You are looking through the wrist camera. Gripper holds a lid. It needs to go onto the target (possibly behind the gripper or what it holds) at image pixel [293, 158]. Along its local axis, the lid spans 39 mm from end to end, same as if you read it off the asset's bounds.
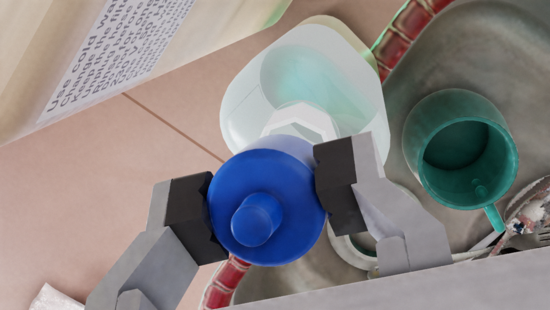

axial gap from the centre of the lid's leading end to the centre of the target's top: 0.66 cm
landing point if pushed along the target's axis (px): (285, 178)
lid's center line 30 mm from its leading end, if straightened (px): (266, 227)

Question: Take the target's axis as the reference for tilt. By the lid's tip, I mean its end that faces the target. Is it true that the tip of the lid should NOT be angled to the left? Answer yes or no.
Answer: no

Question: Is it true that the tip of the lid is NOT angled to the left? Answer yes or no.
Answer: yes
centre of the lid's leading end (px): (282, 186)
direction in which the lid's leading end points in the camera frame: [0.19, -0.19, 0.96]

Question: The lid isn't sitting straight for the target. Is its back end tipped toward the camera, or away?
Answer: Toward

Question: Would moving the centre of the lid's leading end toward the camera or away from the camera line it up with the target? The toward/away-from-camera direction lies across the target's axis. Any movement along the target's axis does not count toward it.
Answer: toward

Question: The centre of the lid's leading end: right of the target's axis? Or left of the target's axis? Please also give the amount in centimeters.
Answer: left, 0.01 cm
